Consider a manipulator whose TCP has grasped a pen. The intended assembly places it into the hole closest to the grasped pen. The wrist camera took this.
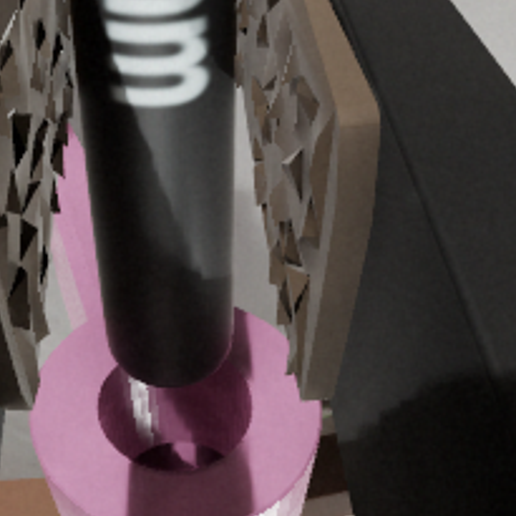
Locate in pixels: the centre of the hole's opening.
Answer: [174, 405]

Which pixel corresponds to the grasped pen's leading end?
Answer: [170, 346]

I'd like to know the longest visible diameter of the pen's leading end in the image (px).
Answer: 120

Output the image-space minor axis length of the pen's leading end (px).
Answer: 87

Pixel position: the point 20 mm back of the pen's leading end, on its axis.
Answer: [164, 236]

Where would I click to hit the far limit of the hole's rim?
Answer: [170, 344]

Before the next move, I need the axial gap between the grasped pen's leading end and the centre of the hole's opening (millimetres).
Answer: 2.6

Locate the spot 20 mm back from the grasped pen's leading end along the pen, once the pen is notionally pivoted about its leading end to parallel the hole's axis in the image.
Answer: [164, 249]

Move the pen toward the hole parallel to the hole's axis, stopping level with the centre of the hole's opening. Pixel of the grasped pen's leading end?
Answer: [171, 357]

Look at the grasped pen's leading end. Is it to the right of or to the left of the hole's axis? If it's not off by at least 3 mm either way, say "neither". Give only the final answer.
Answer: neither

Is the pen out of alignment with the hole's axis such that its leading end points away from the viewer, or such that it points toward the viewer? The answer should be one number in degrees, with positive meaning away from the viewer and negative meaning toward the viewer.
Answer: -6

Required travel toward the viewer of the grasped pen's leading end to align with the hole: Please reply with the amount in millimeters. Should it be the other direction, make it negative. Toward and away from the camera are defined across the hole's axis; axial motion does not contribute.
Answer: +7.5

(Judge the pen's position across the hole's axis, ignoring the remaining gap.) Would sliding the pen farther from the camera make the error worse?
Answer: Yes
